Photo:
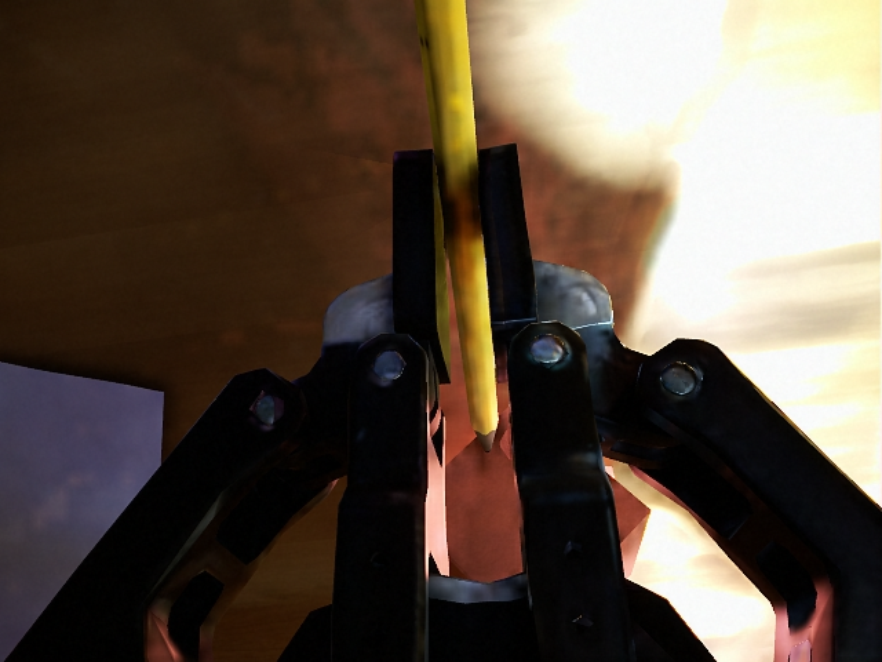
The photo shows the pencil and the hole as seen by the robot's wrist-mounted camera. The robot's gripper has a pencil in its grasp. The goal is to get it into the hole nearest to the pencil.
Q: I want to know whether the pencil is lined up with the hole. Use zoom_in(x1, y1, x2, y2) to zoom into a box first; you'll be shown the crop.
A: zoom_in(390, 350, 590, 550)
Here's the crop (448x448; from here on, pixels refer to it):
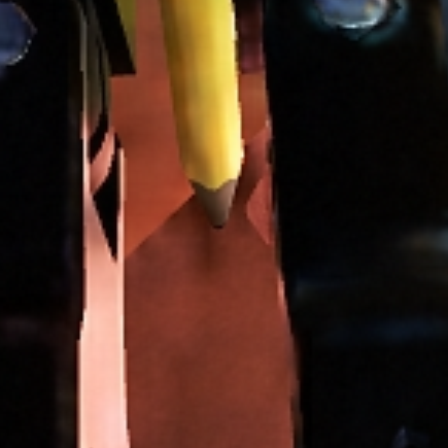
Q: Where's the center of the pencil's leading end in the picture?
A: (218, 224)
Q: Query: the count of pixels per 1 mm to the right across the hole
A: 7.8
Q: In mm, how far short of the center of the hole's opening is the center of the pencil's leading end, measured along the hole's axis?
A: 1.2 mm
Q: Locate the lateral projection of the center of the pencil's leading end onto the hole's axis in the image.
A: (292, 203)
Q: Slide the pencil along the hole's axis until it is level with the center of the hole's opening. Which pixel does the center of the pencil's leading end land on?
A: (219, 228)
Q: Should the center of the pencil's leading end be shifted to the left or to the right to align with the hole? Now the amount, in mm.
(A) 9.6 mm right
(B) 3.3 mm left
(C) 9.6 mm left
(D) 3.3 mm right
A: A
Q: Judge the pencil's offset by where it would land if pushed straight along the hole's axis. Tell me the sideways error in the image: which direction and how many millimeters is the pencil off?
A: Left, 9.6 mm
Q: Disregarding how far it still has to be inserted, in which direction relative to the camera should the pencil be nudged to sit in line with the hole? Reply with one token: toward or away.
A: away
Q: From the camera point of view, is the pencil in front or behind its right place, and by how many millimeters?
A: In front, 1.9 mm
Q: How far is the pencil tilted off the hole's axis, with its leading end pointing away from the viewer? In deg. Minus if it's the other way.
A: -4
